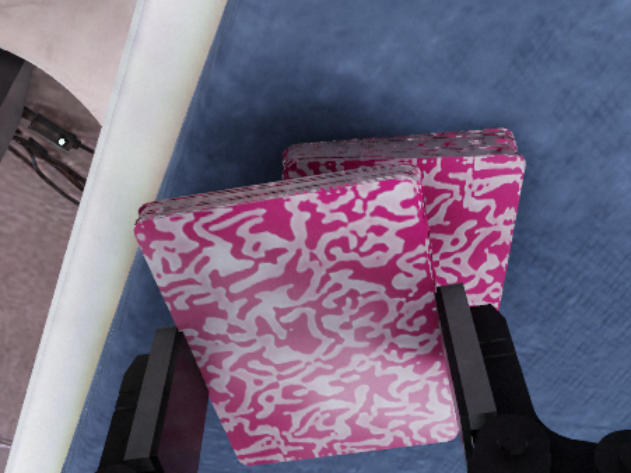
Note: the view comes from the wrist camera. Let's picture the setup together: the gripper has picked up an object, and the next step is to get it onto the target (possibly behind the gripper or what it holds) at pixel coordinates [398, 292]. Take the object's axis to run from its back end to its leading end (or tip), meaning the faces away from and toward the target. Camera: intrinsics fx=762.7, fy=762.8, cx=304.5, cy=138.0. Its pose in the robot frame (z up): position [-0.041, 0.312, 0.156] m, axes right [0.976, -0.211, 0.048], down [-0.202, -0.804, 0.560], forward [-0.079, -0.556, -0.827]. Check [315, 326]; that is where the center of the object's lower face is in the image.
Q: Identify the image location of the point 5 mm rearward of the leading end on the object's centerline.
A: [315, 344]

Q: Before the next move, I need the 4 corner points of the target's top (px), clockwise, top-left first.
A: [285, 163], [530, 154], [485, 392], [292, 401]

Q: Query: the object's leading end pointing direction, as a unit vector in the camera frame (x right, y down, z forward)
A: [0.00, -0.57, 0.82]

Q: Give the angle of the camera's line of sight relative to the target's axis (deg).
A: 46.4

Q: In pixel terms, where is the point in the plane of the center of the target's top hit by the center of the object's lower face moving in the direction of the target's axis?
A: [310, 256]

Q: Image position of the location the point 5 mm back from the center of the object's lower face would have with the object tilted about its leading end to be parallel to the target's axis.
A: [316, 343]

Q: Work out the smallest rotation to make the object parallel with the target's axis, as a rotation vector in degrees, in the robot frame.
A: [0, 3, 0]

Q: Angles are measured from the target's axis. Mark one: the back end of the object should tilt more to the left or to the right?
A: right

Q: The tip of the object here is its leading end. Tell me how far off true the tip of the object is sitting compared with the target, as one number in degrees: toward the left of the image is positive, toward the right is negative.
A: -3.1°

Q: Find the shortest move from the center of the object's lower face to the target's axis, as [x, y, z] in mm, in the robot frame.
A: [20.3, -18.7, 0.0]

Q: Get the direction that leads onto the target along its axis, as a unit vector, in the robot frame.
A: [0.00, 0.00, -1.00]

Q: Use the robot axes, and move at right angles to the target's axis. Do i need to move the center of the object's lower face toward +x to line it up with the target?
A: yes

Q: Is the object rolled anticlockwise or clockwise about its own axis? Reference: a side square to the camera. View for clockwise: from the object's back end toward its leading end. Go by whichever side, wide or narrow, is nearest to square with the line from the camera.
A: anticlockwise

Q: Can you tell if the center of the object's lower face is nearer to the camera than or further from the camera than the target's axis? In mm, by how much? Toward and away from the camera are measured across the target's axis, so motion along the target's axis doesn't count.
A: 17.2 mm nearer

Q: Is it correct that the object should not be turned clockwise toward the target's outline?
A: No

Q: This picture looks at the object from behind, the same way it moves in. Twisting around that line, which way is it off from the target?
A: Counterclockwise.
